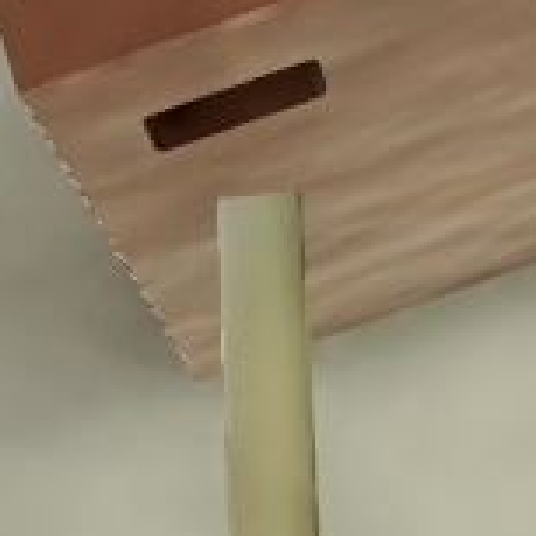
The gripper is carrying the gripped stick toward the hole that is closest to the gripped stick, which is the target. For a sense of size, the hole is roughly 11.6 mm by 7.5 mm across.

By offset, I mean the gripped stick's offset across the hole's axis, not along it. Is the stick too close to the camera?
No.
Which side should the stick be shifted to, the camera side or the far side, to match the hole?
The camera side, 2.2 mm.
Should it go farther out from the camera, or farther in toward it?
Farther in toward the camera, 2.2 mm.
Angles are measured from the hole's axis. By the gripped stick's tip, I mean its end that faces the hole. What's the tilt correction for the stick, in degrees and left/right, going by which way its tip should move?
12° left
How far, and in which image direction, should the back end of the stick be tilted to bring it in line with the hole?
12° to the right
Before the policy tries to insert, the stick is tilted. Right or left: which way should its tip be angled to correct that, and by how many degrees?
Left, 12 degrees
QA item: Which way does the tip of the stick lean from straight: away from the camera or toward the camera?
The tip leans 9° away from the camera.
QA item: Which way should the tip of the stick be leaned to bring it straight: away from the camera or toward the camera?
The tip should be leaned 9° toward the camera.
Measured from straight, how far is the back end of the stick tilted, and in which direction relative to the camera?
9°, toward the camera
